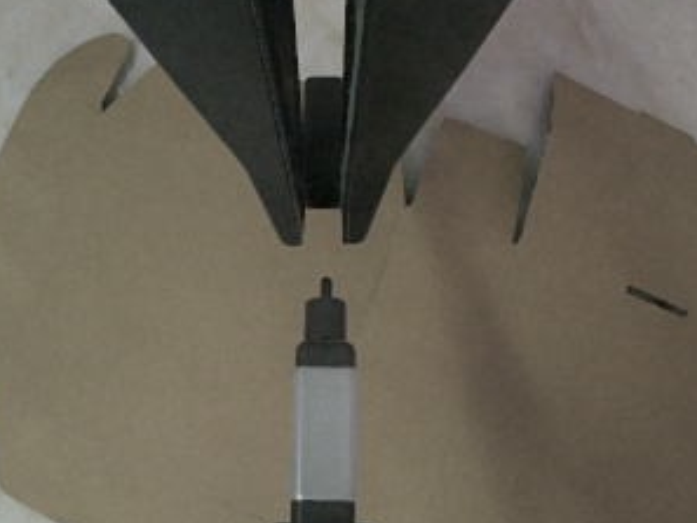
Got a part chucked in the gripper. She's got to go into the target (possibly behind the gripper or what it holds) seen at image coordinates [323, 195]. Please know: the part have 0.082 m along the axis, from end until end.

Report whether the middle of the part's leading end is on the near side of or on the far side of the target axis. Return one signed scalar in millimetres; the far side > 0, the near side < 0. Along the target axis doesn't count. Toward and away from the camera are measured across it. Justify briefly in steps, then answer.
Leading end at [326, 277], target at [323, 195]
Gap along the axis ≈ 27.6 mm
Pushed straight in, it lands at [327, 180]
Its miss has a component of 15.4 px to the near side
Scale that way ≈ 2.24 px/mm
Offset = 15.4 / 2.24 = 6.9 mm
So: -6.9
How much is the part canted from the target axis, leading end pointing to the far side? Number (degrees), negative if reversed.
-1
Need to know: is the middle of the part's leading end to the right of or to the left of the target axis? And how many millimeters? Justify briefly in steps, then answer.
Leading end at [326, 277], target at [323, 195]
Gap along the axis ≈ 27.6 mm
Pushed straight in, it lands at [327, 180]
Its miss has a component of 3.1 px right
Scale that way ≈ 3.84 px/mm
Offset = 3.1 / 3.84 = 0.8 mm
So: 0.8 mm right
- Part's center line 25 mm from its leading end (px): [325, 384]
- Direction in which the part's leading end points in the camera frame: [0.02, -0.90, 0.44]
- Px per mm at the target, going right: 3.8
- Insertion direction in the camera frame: [0.02, -0.89, 0.45]
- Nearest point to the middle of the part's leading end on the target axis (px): [322, 289]
